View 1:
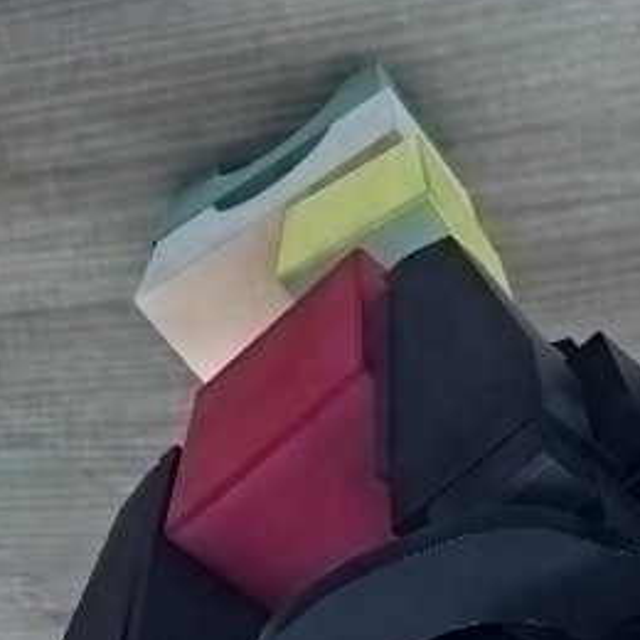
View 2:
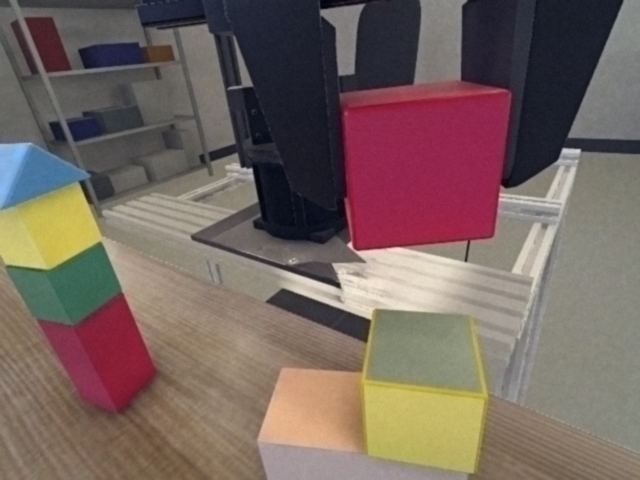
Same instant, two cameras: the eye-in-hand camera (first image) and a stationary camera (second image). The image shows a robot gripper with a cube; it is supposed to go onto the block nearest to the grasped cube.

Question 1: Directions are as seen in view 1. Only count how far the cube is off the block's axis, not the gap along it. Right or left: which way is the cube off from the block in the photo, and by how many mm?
Left, 7.2 mm

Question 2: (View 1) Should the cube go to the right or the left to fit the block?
It should go to the right.

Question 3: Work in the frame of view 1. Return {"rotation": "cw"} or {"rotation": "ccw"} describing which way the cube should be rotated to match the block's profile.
{"rotation": "cw"}

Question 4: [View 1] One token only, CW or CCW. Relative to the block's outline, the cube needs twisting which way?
CW

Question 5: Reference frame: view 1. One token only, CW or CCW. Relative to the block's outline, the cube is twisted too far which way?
CCW

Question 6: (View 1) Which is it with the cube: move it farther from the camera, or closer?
Move it farther from the camera, 5.7 mm.

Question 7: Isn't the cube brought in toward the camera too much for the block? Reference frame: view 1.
Yes

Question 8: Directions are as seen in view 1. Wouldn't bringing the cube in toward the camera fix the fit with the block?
No
